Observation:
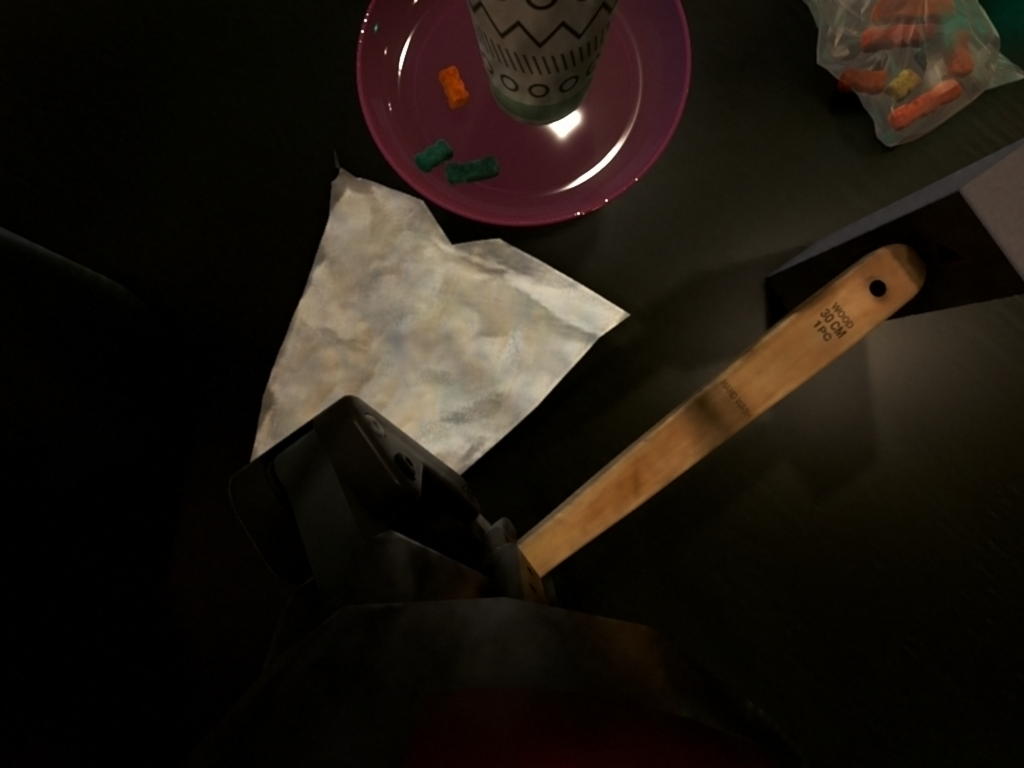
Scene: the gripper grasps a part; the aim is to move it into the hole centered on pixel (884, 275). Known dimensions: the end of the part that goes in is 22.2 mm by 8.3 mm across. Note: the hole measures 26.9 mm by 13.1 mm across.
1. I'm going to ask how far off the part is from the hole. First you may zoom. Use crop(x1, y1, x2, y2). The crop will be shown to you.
crop(604, 50, 1024, 470)
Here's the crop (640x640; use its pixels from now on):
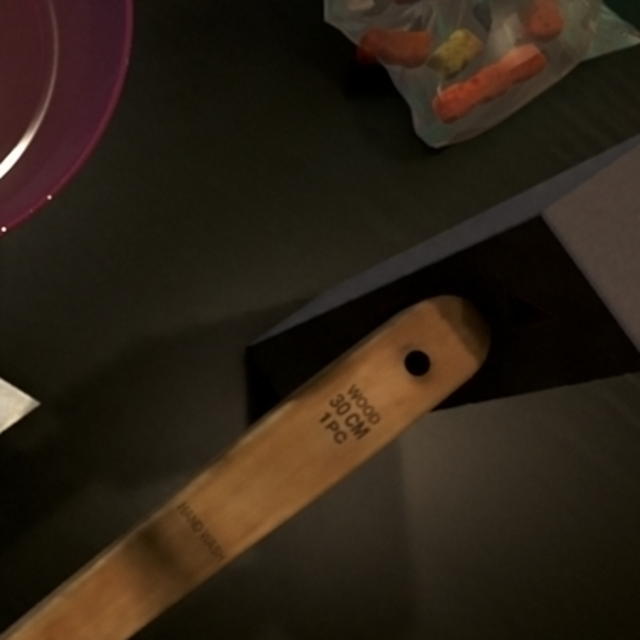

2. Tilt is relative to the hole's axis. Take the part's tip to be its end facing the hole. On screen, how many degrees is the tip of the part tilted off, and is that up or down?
3°, up

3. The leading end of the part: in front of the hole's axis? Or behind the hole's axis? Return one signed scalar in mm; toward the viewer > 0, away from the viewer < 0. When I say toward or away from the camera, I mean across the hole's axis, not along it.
19.6

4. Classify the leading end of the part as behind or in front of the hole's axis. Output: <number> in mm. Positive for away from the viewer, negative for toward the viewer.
-19.6

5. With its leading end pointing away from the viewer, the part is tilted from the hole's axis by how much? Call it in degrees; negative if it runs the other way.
4

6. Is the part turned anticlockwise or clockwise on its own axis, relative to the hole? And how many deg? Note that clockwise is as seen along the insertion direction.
anticlockwise, 1°

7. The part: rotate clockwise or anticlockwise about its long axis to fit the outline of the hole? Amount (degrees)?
clockwise, 1°
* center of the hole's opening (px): (427, 343)
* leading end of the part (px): (468, 316)
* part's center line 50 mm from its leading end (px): (320, 434)
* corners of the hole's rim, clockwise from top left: (381, 311), (418, 296), (477, 378), (436, 388)
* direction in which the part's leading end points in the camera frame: [0.80, -0.60, 0.09]
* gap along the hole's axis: 3.5 mm
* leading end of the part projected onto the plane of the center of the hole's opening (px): (479, 308)
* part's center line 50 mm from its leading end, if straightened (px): (303, 431)
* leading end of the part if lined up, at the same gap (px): (417, 350)
